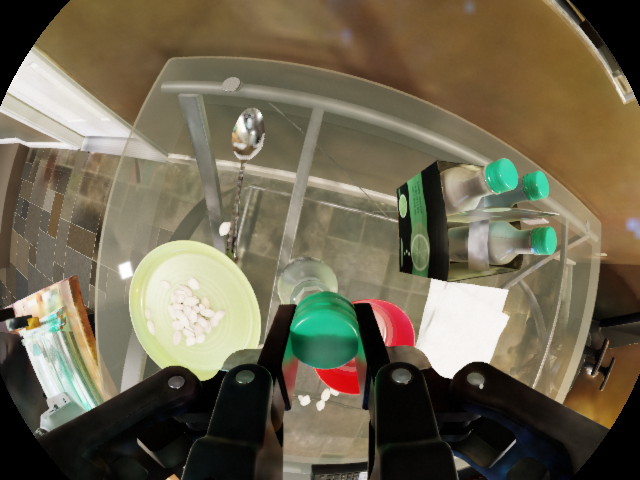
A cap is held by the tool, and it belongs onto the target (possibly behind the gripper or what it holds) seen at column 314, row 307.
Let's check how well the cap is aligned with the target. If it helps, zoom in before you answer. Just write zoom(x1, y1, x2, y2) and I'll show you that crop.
zoom(290, 270, 390, 370)
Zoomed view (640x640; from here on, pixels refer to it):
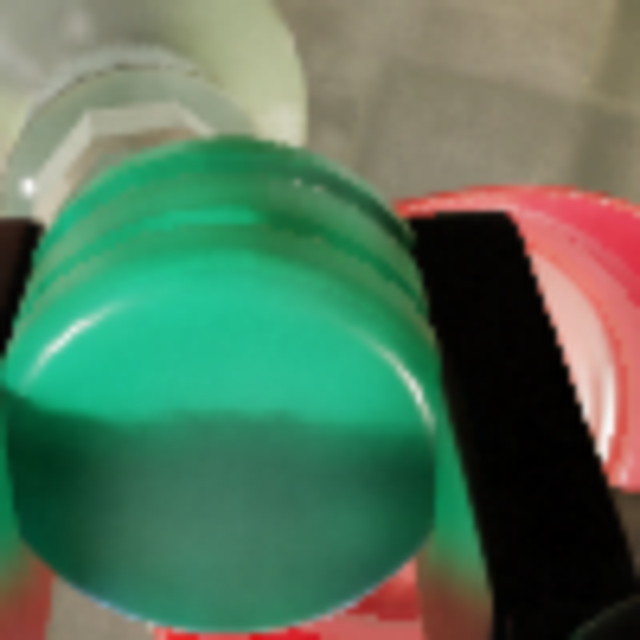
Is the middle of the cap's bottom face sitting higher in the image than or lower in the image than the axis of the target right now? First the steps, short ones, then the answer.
Leading end at (229, 320), target at (154, 242)
Gap along the axis ≈ 32.7 mm
Pushed straight on, it lands at (181, 205)
Its miss has a component of 35.8 px toward the top of the picture
Scale that way ≈ 11.65 px/mm
Offset = 35.8 / 11.65 = 3.1 mm
Final answer: Higher
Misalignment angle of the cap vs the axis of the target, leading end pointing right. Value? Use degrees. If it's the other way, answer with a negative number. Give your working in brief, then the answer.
Leading end at (229, 320)
10 mm back along its center line: (225, 406)
If it were straight, that would be at (251, 371)
The difference has a component of 25.0 px left
At about 17.87 px/mm, that's 25.0 / 17.87 = 1.4 mm
Its back end leans asin(1.4 / 10) = 8° that way, so its leading end points right
Final answer: +8
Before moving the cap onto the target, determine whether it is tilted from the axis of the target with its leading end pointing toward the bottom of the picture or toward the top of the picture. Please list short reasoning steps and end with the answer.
Leading end at (229, 320)
10 mm back along its center line: (225, 406)
If it were straight, that would be at (251, 371)
The difference has a component of 36.2 px toward the bottom of the picture
At about 16.55 px/mm, that's 36.2 / 16.55 = 2.2 mm
Its back end leans asin(2.2 / 10) = 13° that way, so its leading end points toward the top of the picture
Final answer: Up
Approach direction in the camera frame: [-0.10, 0.04, 0.99]
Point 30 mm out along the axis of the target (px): (189, 354)
